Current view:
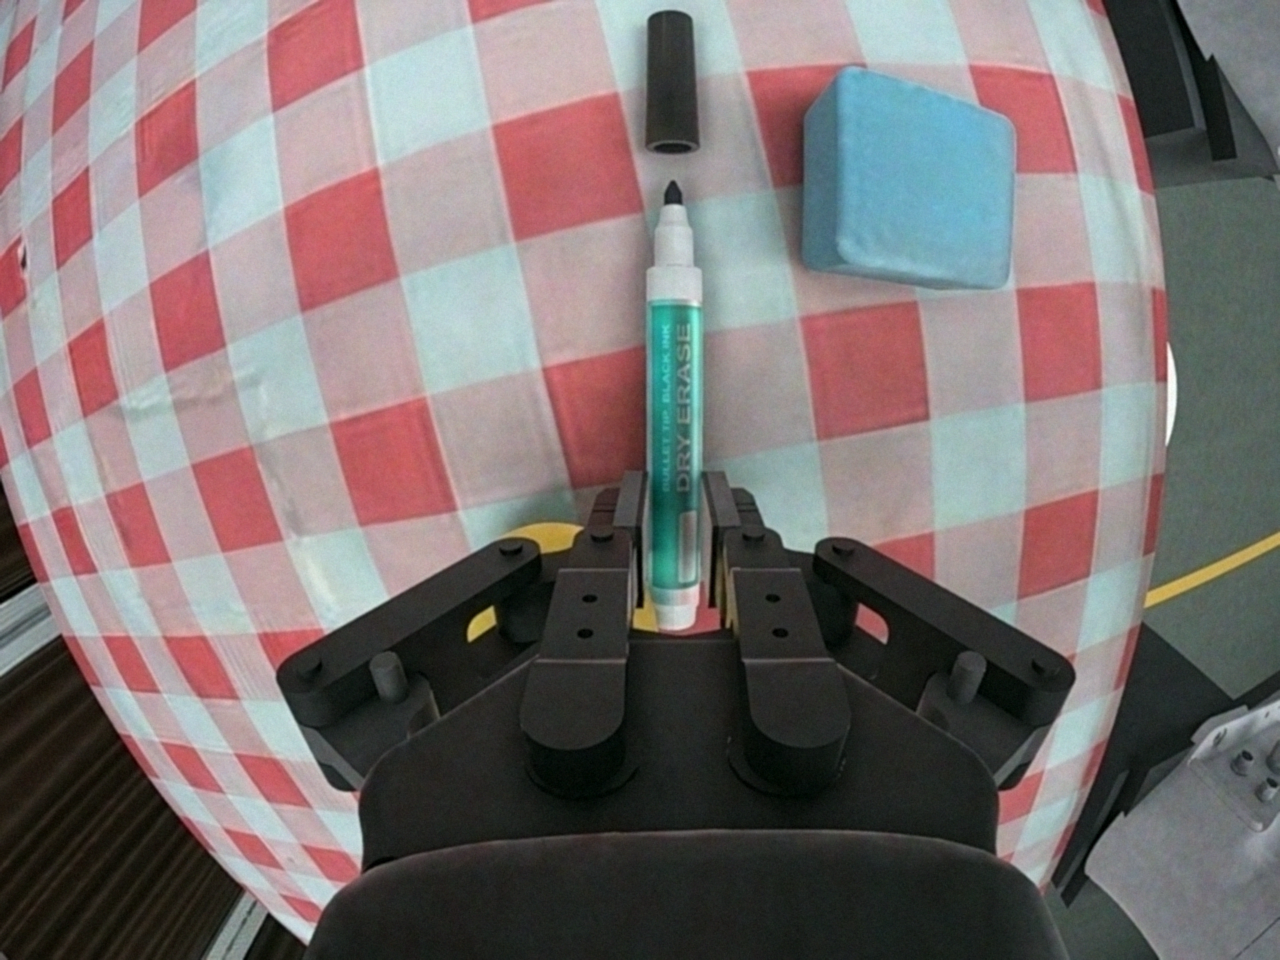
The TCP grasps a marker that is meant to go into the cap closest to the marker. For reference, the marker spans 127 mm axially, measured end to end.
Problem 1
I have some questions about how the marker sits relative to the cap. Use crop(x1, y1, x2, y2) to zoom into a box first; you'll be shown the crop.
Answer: crop(610, 110, 820, 320)
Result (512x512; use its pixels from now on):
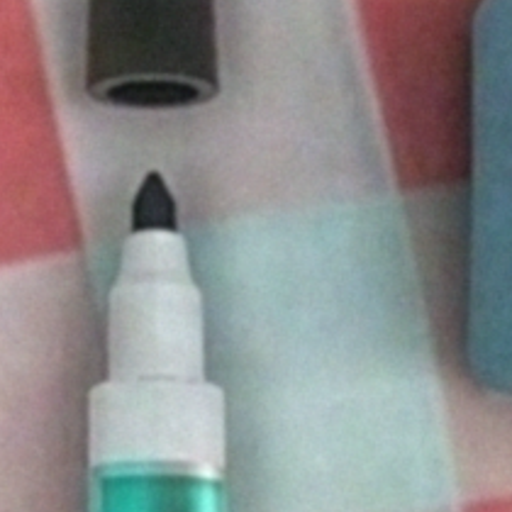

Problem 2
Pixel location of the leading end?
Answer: (153, 172)

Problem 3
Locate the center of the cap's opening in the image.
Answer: (152, 92)

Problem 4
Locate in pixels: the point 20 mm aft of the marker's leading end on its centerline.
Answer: (155, 335)

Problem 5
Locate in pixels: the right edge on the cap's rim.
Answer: (199, 92)

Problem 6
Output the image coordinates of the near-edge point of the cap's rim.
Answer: (152, 79)

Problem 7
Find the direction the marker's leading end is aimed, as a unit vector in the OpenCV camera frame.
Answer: [-0.01, -0.98, -0.18]

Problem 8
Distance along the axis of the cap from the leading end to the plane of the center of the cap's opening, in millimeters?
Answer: 11 mm

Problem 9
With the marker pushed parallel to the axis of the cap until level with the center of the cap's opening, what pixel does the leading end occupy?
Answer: (152, 82)

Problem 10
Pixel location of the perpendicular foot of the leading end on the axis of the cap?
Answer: (153, 180)

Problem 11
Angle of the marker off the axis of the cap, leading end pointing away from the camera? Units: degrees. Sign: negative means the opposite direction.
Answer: 7

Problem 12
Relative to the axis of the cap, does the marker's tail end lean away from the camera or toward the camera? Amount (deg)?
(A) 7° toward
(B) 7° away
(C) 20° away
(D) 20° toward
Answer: A

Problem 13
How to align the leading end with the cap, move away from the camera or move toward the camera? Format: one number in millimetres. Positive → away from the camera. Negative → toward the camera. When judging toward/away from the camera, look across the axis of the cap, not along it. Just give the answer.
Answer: 5

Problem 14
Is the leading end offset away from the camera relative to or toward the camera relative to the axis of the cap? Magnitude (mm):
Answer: 5 mm toward
